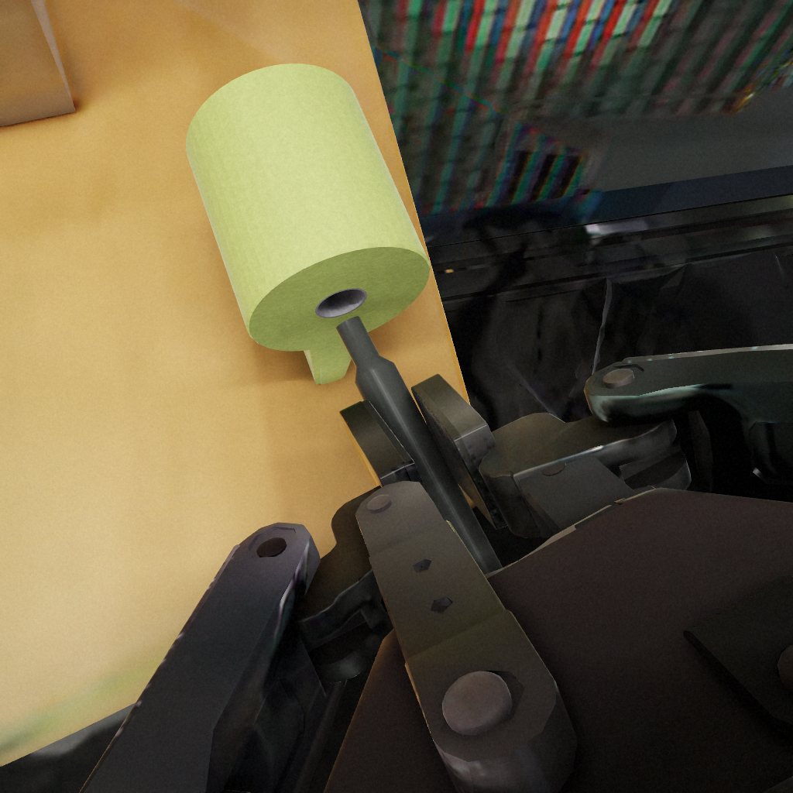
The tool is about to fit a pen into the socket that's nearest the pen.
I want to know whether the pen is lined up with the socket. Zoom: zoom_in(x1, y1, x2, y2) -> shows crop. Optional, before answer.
zoom_in(260, 260, 480, 480)
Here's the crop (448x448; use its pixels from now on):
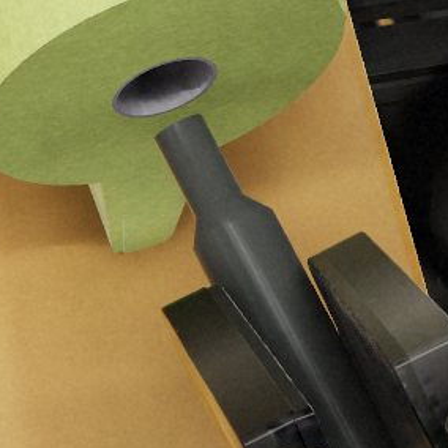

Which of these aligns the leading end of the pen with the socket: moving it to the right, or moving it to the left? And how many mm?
Right, 0.3 mm

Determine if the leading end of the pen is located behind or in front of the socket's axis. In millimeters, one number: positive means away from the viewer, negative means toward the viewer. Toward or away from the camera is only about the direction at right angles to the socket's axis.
-0.6

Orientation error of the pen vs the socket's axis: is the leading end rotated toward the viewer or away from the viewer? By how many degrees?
Toward, 11.7°

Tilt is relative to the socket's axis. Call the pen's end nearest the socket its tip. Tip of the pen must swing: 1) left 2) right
2

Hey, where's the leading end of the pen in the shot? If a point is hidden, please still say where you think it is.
(178, 127)

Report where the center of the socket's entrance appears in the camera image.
(165, 88)

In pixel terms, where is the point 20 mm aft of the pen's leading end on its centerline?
(262, 287)

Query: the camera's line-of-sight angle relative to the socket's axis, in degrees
64.3°

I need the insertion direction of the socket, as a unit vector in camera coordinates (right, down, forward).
[-0.35, -0.88, 0.30]

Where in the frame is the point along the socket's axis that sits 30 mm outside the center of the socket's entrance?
(259, 328)

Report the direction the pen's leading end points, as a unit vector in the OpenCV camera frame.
[-0.46, -0.88, 0.10]

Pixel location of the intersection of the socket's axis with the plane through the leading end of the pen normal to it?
(181, 128)

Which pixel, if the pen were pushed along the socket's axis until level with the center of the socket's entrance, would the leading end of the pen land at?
(162, 86)
